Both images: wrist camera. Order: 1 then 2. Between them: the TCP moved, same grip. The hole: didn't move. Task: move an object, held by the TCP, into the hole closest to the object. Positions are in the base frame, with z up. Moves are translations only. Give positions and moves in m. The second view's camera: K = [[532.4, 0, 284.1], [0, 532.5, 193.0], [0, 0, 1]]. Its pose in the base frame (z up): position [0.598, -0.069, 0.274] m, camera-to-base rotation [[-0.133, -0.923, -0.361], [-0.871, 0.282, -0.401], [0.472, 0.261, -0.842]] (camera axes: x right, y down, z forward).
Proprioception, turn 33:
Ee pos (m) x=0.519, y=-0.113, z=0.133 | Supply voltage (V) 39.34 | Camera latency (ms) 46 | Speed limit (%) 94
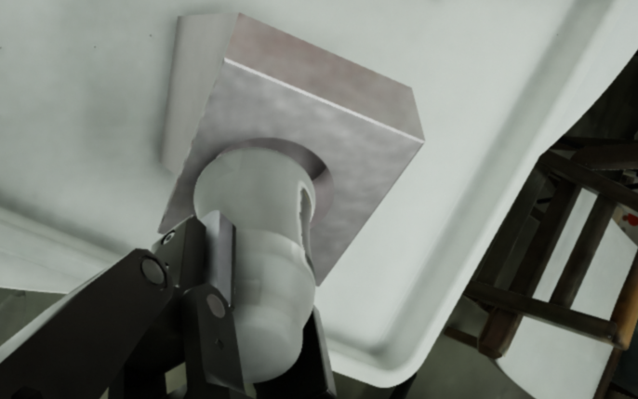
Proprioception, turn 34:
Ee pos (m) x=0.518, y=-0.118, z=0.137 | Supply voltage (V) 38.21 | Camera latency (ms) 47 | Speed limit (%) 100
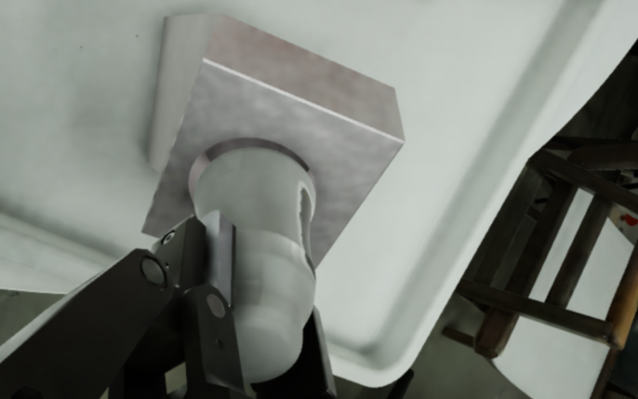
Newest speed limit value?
100%
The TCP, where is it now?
x=0.518, y=-0.118, z=0.137
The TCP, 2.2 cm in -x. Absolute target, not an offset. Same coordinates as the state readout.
x=0.496, y=-0.118, z=0.137
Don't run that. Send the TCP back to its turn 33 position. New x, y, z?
x=0.519, y=-0.113, z=0.133
